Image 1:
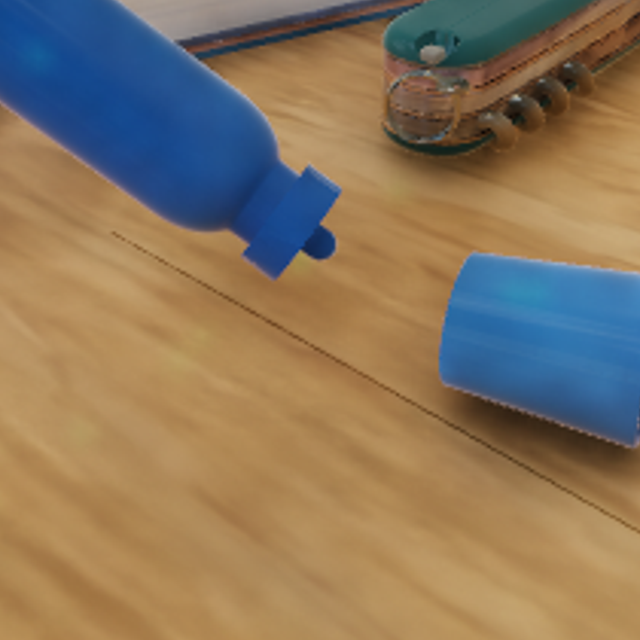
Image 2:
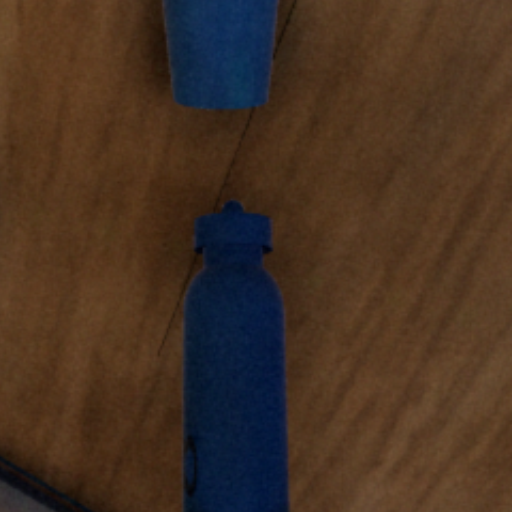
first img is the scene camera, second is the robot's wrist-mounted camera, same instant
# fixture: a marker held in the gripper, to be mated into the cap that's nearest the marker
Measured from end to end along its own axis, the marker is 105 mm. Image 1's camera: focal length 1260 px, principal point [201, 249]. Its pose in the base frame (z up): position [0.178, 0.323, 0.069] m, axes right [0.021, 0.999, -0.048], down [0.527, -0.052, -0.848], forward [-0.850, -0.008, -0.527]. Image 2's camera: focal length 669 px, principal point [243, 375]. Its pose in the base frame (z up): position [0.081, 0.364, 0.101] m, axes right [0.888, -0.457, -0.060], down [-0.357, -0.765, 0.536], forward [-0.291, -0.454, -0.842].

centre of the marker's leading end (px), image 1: [333, 254]
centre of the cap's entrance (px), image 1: [459, 318]
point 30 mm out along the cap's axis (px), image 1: [218, 263]
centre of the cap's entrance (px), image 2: [221, 100]
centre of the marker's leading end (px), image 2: [232, 199]
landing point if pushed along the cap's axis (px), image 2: [233, 108]
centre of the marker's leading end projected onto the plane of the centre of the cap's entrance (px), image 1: [456, 280]

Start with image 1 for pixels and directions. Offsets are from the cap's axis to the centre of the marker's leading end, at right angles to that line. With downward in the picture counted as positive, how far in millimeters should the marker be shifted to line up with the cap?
+4.0 mm

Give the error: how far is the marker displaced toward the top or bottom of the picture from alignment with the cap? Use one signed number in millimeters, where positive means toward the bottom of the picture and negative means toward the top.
-4.0 mm

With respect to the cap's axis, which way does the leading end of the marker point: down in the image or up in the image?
down

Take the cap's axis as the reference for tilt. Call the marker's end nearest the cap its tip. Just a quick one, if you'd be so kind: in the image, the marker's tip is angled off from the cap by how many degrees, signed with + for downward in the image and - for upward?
+23.8°

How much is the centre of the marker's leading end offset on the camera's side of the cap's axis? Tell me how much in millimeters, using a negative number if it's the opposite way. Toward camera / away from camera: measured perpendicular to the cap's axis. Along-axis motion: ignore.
5.7

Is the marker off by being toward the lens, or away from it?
Toward the lens, 5.7 mm.

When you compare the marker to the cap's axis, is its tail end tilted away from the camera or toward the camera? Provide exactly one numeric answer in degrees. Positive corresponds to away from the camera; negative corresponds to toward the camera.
-22.2

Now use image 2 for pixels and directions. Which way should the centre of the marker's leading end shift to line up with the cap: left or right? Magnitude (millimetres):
left, 1.9 mm

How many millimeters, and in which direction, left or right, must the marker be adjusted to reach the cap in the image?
1.9 mm, left

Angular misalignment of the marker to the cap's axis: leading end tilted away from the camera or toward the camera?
away
